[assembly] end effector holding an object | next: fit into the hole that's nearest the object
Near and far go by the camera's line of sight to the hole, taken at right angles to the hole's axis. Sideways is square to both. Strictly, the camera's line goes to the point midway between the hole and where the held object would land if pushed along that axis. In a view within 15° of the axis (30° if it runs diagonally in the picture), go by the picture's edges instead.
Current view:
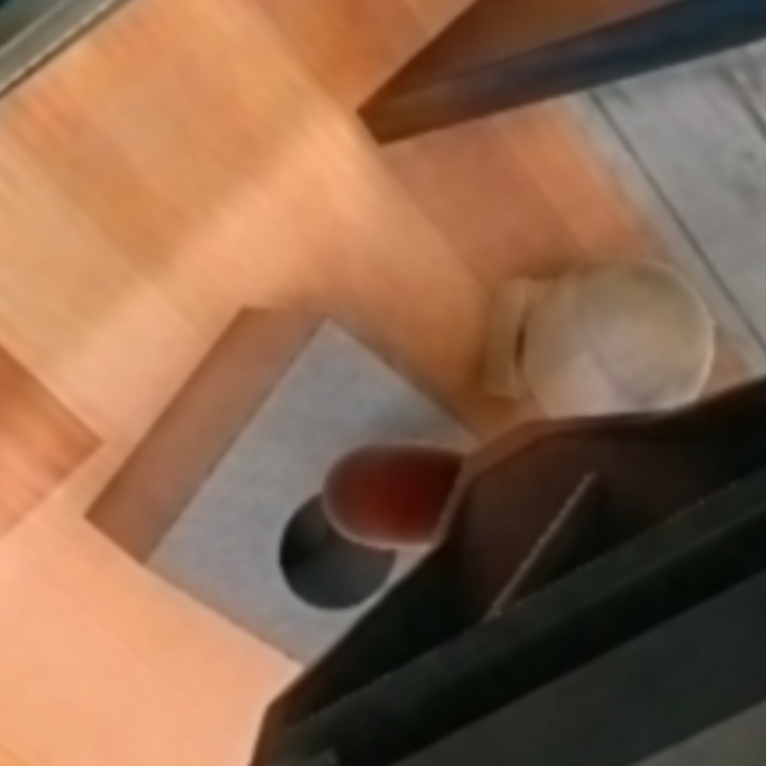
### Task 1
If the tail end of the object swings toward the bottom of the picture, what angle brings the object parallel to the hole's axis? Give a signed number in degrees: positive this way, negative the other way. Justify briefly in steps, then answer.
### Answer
Leading end at [363, 494]
30 mm back along its center line: [445, 496]
If it were straight, that would be at [434, 521]
The difference has a component of 27.9 px toward the top of the picture
At about 6.11 px/mm, that's 27.9 / 6.11 = 4.6 mm
Its tail end leans asin(4.6 / 30) = 9° that way, so its leading end points toward the bottom of the picture
Answer: 9

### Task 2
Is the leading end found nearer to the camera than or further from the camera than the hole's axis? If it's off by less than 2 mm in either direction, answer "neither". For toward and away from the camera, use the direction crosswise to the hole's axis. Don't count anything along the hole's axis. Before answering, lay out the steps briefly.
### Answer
Leading end at [363, 494], hole at [340, 549]
Gap along the axis ≈ 15.0 mm
Pushed straight in, it lands at [333, 482]
Its miss has a component of 35.1 px nearer to the camera
Scale that way ≈ 4.76 px/mm
Offset = 35.1 / 4.76 = 7.4 mm
Answer: Nearer

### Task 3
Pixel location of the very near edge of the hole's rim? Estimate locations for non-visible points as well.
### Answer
[285, 526]

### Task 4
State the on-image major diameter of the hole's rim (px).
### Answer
126 px

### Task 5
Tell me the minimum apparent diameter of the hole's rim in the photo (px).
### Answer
114 px

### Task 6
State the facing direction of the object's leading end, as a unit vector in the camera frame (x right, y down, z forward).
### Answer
[-0.60, 0.01, 0.80]

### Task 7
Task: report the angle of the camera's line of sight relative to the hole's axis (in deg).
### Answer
24 degrees

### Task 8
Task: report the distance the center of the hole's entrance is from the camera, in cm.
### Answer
24.7 cm

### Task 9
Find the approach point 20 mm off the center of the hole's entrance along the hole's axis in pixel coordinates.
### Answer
[380, 570]

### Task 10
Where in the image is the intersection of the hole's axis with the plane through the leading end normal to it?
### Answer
[370, 564]

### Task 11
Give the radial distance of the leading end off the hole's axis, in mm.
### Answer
13.5 mm
